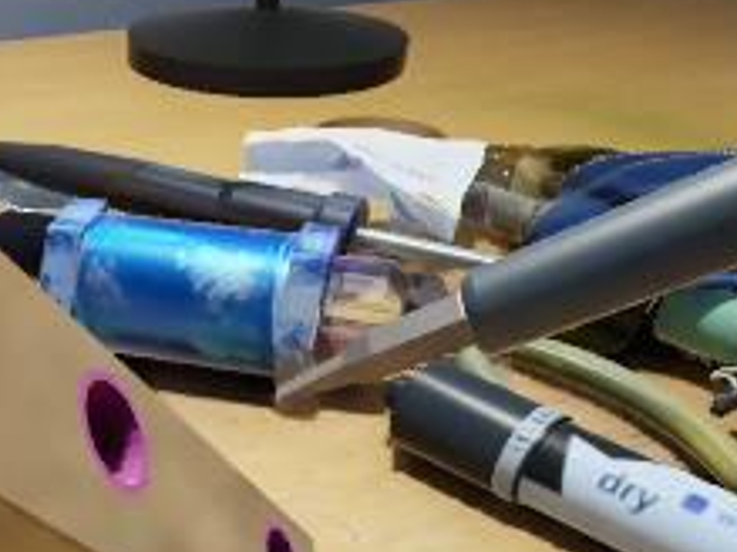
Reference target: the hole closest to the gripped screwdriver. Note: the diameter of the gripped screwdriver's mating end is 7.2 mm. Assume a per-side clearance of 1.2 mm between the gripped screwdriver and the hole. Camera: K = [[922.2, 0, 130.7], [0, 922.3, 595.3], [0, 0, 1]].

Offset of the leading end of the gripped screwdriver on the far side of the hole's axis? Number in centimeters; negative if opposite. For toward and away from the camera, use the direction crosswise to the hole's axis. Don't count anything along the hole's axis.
+0.97

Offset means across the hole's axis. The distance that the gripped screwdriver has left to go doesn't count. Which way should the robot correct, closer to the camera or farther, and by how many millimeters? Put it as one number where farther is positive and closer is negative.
-9.7 mm
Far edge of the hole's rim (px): [138, 424]
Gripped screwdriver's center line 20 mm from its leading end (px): [503, 305]
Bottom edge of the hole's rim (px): [134, 483]
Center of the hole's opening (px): [116, 431]
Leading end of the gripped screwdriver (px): [276, 395]
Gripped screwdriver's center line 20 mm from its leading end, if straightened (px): [506, 315]
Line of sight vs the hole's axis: 63°
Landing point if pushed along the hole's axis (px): [164, 434]
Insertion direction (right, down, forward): [-0.85, 0.22, 0.48]
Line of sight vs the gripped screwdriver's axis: 74°
